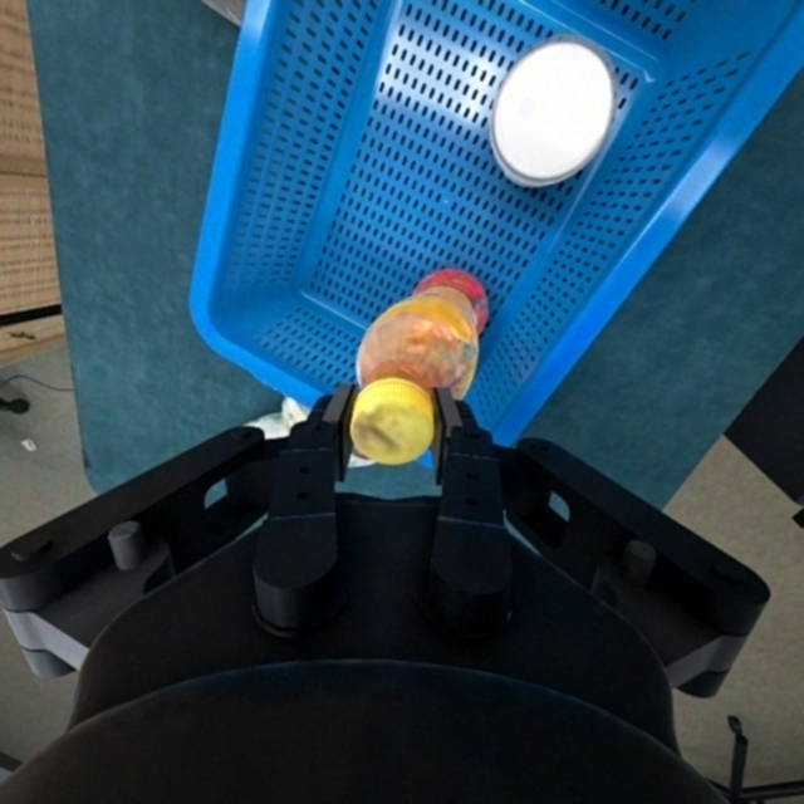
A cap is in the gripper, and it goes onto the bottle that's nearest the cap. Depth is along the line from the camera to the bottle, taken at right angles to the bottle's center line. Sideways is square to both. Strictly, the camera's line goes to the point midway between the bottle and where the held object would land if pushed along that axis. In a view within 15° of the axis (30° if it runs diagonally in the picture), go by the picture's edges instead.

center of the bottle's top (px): [392, 402]
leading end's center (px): [393, 412]
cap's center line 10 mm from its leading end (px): [392, 427]
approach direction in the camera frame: [0.21, -0.41, 0.89]
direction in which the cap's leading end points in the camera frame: [0.00, -0.52, 0.85]
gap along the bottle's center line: 21.5 mm
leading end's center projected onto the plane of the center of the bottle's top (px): [404, 391]
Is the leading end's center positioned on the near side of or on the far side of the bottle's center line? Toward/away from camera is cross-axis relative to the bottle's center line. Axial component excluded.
near side
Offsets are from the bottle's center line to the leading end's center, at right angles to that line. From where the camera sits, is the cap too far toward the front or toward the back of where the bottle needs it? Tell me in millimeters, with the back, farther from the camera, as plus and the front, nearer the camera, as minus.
-7.9 mm
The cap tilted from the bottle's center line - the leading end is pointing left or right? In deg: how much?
13.7 degrees left
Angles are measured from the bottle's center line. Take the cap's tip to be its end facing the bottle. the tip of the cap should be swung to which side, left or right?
right
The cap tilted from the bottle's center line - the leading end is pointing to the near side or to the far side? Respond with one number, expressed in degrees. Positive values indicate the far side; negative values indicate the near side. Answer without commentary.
-0.8
